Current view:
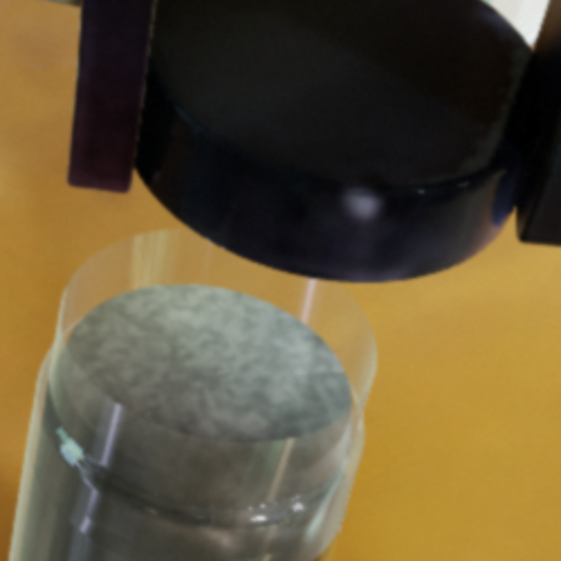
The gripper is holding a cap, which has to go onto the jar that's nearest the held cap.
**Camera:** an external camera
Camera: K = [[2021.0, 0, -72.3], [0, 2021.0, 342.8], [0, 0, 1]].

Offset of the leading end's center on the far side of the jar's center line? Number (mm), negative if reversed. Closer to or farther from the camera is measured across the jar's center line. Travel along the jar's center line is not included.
0.0

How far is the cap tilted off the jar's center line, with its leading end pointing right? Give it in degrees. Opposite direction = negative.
-1

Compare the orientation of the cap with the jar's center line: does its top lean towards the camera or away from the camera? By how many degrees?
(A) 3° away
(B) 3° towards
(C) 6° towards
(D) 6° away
B

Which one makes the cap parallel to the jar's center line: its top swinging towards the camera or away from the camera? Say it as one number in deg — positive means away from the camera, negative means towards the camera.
3

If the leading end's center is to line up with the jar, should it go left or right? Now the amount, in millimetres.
left, 6.5 mm

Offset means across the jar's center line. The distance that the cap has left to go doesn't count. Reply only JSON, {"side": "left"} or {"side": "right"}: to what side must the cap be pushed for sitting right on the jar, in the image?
{"side": "left"}
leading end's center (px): (319, 148)
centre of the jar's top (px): (206, 378)
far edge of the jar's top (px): (229, 288)
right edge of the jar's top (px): (352, 413)
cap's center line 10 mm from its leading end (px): (339, 78)
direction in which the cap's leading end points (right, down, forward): [-0.08, 0.70, 0.71]
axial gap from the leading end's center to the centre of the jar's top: 37.8 mm
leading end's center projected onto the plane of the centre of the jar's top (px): (256, 391)
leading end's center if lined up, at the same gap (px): (262, 135)
